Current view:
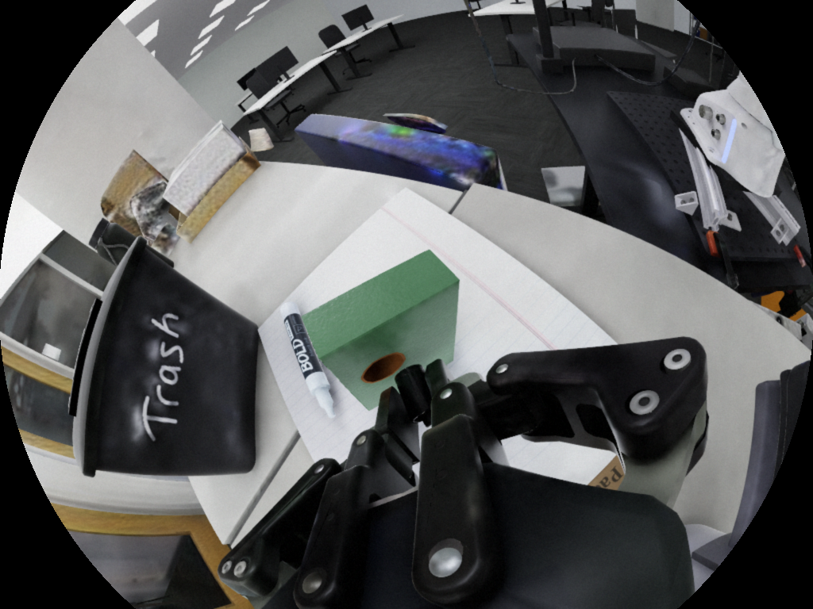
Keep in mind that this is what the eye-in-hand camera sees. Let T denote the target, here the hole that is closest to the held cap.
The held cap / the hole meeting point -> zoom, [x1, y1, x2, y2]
[340, 300, 480, 440]
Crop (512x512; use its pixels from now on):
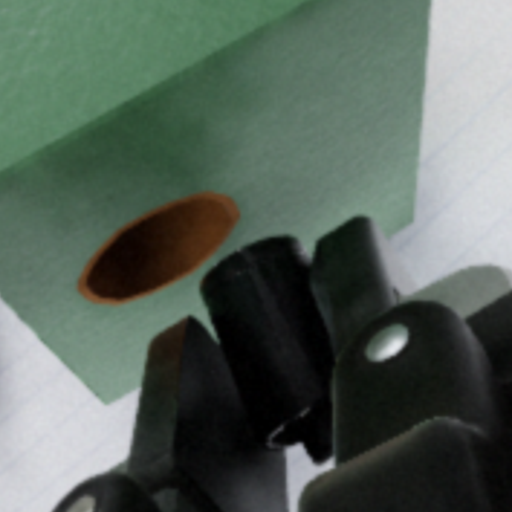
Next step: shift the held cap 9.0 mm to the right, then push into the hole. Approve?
No. That move goes the wrong way. Swing the held cap's rear end 5.5° to the right, pivoting on its leading end. Move the held cap 9.0 mm to the left. Then push it straight in.
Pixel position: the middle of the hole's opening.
[160, 251]
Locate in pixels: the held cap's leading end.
[249, 266]
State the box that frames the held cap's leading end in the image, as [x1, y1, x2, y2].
[197, 233, 301, 296]
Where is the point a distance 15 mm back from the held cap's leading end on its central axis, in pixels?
[301, 363]
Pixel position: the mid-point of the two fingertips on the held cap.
[293, 331]
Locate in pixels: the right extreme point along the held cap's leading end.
[300, 239]
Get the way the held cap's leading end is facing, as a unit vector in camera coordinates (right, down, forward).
[-0.42, -0.71, 0.56]
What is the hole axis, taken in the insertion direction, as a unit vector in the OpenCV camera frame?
[-0.51, -0.67, 0.54]
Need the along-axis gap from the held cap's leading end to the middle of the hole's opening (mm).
8.7 mm
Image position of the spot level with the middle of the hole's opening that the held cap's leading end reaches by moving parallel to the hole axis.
[216, 216]
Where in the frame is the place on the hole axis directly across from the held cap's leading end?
[191, 302]
